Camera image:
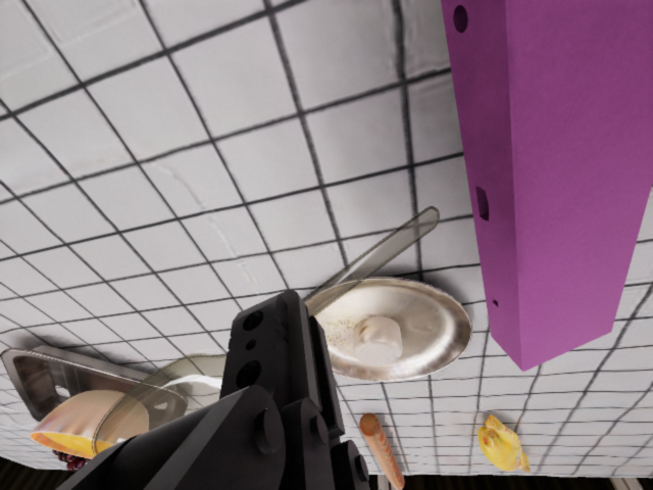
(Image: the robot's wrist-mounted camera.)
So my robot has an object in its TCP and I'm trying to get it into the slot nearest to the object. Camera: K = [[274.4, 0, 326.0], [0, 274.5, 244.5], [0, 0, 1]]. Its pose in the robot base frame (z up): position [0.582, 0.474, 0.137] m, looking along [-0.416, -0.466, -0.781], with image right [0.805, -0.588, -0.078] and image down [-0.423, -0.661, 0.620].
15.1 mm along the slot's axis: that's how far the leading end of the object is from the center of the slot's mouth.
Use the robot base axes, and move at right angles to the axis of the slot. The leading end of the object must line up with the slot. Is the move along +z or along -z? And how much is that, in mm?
3.1 mm +z
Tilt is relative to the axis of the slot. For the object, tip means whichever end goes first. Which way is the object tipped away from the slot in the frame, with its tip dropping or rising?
rising
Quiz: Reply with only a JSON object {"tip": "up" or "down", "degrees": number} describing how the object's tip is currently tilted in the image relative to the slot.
{"tip": "up", "degrees": 9}
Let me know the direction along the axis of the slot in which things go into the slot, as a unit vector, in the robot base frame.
[0.93, -0.20, -0.30]
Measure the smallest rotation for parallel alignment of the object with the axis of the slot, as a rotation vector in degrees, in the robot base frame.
[-3, -13, 0]
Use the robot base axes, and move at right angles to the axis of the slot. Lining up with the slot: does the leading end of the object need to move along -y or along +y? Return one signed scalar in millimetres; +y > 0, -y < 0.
-3.6
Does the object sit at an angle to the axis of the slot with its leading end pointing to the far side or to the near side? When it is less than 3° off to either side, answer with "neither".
far side
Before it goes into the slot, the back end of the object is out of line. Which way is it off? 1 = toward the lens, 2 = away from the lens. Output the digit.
1
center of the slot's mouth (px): (483, 204)
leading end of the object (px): (439, 212)
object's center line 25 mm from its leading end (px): (387, 249)
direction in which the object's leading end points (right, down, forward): [0.81, -0.56, 0.14]
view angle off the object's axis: 60°
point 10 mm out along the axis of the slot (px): (458, 217)
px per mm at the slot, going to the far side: 1.4
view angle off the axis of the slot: 64°
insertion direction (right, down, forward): [0.89, -0.45, -0.06]
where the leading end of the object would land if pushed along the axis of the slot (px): (476, 193)
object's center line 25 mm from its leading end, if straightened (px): (379, 242)
